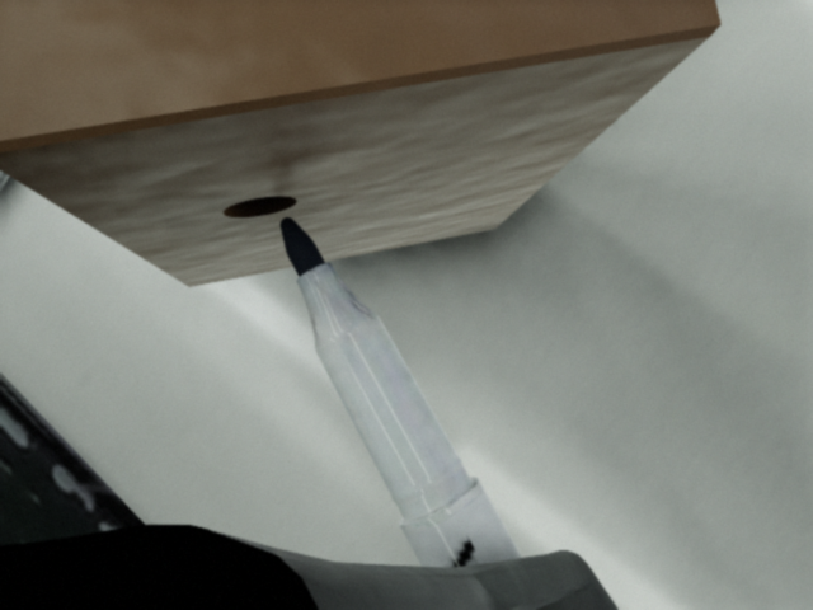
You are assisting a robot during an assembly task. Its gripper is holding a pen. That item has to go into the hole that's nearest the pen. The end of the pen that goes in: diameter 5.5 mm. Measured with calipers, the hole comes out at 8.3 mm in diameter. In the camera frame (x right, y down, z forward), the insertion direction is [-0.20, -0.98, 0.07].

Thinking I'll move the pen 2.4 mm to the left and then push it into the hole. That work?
Not yet. Swing the pen's rear end 17.0° to the left and 2.6° further from the camera, pivoting on its leading end. Then make that move, and slide it straight in.
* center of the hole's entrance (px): (260, 207)
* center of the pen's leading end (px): (284, 218)
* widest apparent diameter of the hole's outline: 75 px
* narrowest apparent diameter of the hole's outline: 18 px
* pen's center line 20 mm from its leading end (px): (369, 374)
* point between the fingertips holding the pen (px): (473, 561)
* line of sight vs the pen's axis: 75.7°
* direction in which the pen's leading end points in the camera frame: [-0.48, -0.87, 0.07]
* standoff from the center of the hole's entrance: 1.8 mm
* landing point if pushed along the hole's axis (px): (281, 203)
